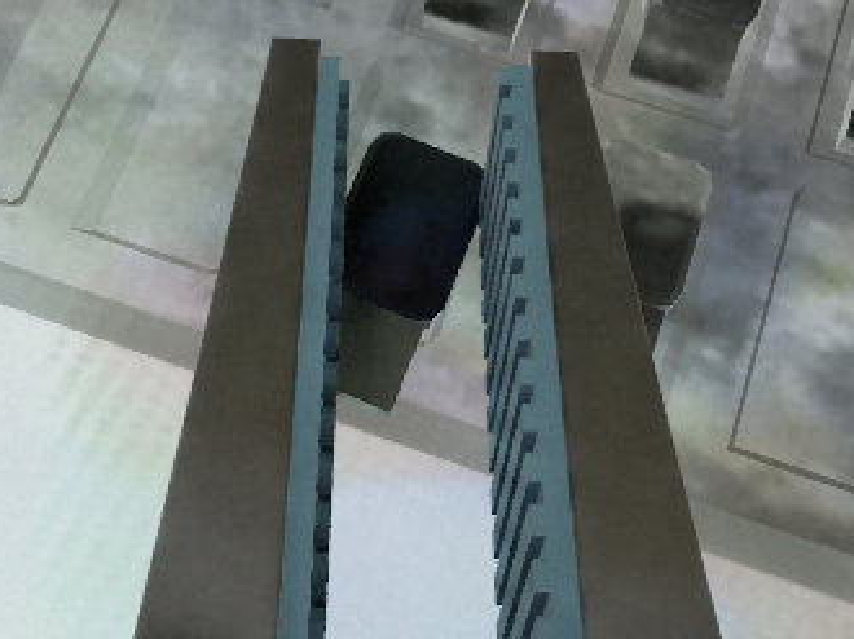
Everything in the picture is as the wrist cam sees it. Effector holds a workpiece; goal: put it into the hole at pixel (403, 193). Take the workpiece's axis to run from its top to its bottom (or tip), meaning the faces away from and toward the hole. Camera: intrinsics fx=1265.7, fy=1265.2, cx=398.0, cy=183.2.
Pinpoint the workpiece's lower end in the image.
(387, 277)

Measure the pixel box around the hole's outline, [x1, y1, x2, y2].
[277, 50, 522, 350]

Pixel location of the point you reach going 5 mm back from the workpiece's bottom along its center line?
(388, 268)

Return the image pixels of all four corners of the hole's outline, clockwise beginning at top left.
(375, 50), (522, 95), (433, 350), (277, 297)

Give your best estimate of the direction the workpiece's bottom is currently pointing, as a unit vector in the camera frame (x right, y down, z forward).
[-0.03, 0.29, 0.96]

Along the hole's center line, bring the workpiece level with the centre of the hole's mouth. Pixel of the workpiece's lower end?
(390, 296)

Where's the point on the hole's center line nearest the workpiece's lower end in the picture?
(401, 171)

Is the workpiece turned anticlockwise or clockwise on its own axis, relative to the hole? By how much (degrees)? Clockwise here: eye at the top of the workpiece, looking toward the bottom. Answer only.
2 deg clockwise

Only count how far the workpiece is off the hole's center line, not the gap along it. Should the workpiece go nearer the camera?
No

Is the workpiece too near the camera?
Yes

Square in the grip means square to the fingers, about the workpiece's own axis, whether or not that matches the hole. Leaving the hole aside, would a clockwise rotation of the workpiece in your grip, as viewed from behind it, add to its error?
Yes

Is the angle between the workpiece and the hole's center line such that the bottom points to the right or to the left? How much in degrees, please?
3 deg left

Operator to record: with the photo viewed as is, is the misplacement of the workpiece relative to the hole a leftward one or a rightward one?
Leftward

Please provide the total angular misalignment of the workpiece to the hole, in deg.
6
